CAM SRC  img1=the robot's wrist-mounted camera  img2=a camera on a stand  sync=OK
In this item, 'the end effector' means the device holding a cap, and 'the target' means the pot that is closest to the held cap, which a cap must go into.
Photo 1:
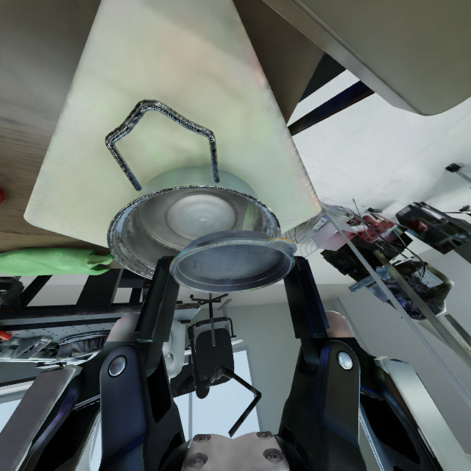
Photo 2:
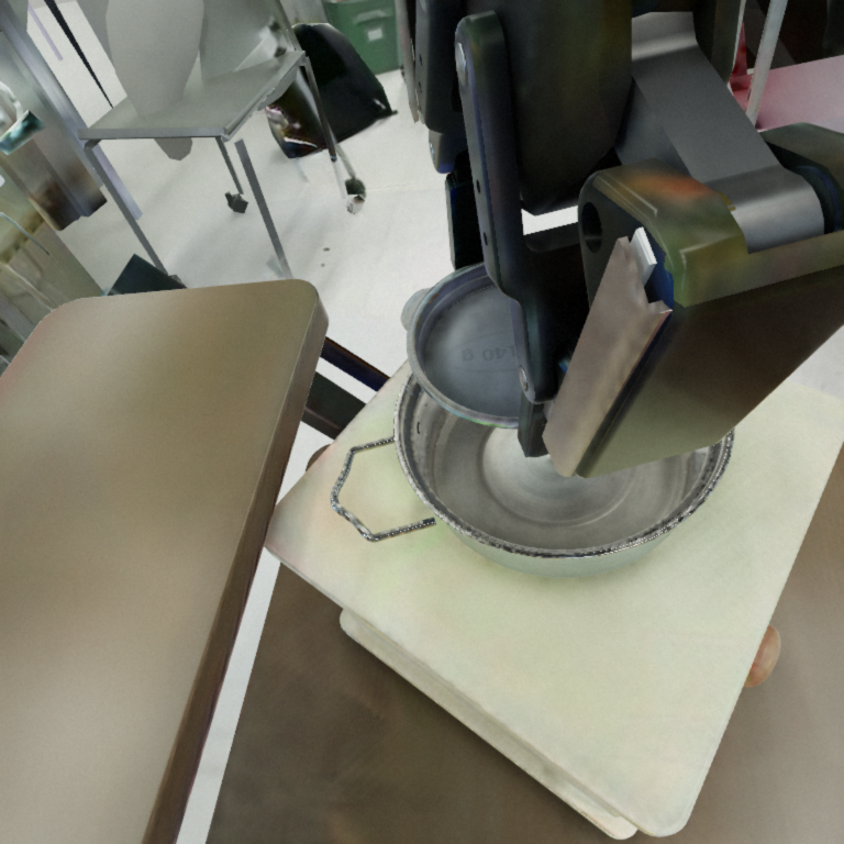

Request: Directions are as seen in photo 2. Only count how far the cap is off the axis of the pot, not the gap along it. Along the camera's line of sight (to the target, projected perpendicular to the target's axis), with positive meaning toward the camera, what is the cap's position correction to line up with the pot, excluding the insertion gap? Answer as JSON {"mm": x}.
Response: {"mm": 14.2}
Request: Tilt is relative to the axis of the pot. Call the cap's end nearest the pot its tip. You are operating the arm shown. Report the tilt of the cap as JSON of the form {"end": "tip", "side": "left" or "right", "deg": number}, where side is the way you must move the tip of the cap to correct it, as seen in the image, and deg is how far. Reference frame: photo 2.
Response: {"end": "tip", "side": "right", "deg": 3}
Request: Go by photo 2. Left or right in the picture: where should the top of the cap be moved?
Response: Left
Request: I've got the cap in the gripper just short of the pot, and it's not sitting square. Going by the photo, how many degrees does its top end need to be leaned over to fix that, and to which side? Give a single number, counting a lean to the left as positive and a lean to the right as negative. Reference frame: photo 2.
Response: 3°
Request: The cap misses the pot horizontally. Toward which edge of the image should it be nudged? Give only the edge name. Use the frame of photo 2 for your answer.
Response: right
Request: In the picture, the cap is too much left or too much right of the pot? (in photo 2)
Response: Too much left
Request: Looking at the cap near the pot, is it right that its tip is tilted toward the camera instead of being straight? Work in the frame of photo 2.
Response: No
